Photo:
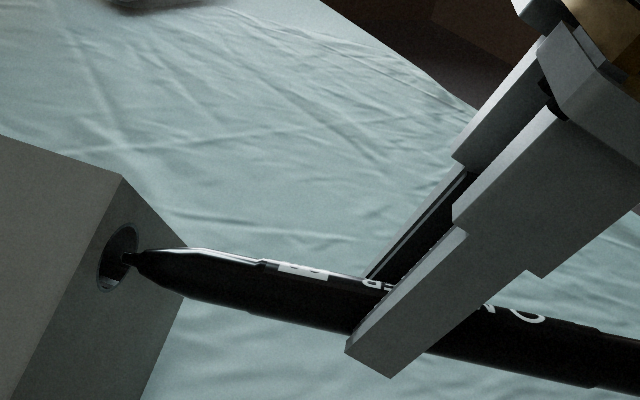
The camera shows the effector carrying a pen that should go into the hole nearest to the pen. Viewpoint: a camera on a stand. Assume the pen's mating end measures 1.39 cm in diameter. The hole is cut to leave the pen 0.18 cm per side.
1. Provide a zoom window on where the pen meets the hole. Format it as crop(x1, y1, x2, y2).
crop(80, 90, 360, 370)
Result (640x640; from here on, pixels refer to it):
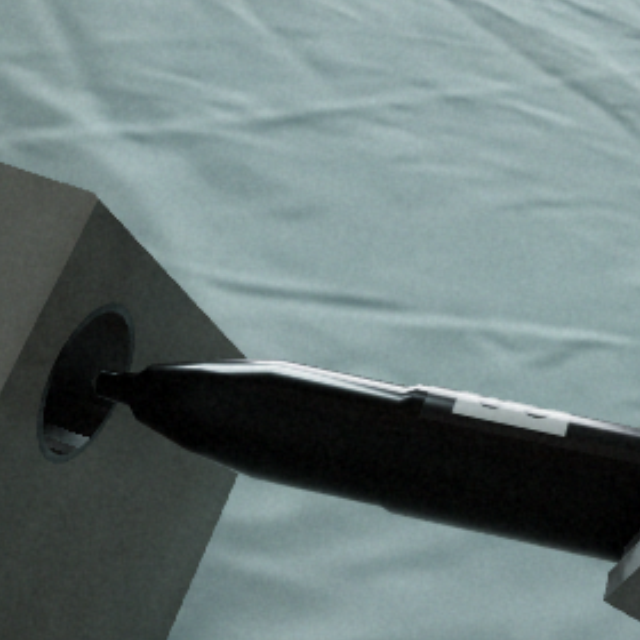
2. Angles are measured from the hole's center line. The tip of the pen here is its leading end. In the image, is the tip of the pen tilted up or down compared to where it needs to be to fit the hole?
down
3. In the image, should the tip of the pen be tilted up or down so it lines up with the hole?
up
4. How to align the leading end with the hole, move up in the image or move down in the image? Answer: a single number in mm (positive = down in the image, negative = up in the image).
0.3
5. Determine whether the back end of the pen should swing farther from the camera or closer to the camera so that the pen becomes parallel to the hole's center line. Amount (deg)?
1° closer
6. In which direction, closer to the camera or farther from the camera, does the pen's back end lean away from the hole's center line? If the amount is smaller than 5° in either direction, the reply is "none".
none
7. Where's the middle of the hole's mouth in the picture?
(88, 382)
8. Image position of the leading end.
(91, 380)
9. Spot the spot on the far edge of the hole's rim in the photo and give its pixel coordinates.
(118, 393)
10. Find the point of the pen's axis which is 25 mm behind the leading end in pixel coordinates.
(296, 425)
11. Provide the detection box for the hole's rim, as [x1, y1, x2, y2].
[42, 311, 130, 454]
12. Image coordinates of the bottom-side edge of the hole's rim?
(57, 454)
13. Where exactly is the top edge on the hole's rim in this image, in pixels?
(118, 312)
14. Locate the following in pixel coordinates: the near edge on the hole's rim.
(55, 371)
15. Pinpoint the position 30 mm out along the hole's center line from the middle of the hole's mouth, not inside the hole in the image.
(324, 466)
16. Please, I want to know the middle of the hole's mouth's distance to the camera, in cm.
15.8 cm
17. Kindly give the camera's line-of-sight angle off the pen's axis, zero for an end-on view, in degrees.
67
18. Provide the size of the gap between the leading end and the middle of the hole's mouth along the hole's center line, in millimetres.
0.3
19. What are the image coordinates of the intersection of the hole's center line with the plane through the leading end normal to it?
(90, 383)
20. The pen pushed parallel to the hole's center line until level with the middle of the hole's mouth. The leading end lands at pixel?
(88, 380)
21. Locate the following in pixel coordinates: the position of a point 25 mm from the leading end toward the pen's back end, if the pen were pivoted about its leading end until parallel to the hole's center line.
(287, 450)
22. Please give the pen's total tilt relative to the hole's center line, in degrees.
7
